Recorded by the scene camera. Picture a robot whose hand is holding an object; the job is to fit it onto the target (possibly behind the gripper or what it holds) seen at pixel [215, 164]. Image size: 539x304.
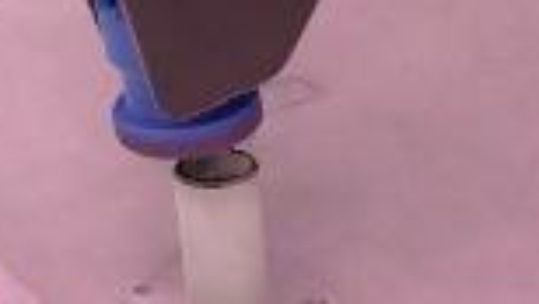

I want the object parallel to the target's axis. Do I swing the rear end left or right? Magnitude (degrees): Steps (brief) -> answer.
Lower end at (189, 128)
10 mm back along its center line: (173, 35)
If it were straight, that would be at (180, 34)
The difference has a component of 7.6 px left
At about 10.5 px/mm, that's 7.6 / 10.5 = 0.7 mm
Its rear end leans asin(0.7 / 10) = 4° that way, so its lower end points right
Answer: Right, 4 deg
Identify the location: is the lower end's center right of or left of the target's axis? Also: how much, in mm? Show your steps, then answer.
Lower end at (189, 128), target at (215, 164)
Gap along the axis ≈ 4.6 mm
Pushed straight on, it lands at (194, 170)
Its miss has a component of 21.5 px left
Scale that way ≈ 10.22 px/mm
Offset = 21.5 / 10.22 = 2.1 mm
Answer: Left, 2.1 mm
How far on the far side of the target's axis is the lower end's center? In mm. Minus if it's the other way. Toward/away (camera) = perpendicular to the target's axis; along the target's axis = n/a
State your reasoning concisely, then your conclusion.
Lower end at (189, 128), target at (215, 164)
Gap along the axis ≈ 4.6 mm
Pushed straight on, it lands at (194, 170)
Its miss has a component of 4.2 px towards the camera
Scale that way ≈ 4.47 px/mm
Offset = 4.2 / 4.47 = 0.9 mm
Answer: -0.9
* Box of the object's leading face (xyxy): [116, 95, 264, 163]
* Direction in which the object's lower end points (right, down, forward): [0.22, 0.91, 0.34]
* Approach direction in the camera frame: [0.15, 0.93, 0.34]
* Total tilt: 4 deg
